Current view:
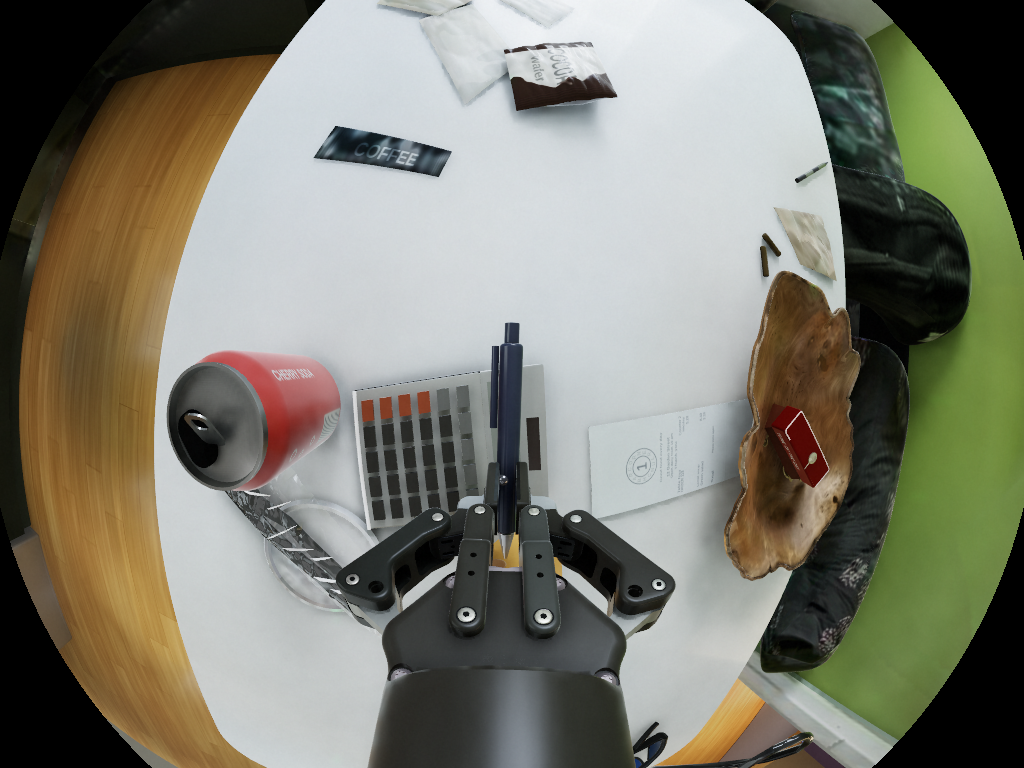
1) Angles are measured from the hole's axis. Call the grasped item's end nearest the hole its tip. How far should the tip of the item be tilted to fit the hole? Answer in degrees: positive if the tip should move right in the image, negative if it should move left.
+7°
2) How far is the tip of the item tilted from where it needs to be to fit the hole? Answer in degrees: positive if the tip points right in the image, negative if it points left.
-7°
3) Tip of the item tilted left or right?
Left
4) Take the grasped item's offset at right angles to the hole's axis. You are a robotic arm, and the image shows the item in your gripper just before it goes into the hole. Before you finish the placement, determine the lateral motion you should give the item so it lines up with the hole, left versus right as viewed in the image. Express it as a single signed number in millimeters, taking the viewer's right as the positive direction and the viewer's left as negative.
-7 mm
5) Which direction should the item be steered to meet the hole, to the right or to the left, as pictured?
It should be steered to the left.
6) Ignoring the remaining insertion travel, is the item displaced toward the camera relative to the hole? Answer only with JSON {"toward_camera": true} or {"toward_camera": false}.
{"toward_camera": true}
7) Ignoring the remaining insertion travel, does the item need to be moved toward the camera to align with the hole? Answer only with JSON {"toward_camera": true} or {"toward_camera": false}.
{"toward_camera": false}
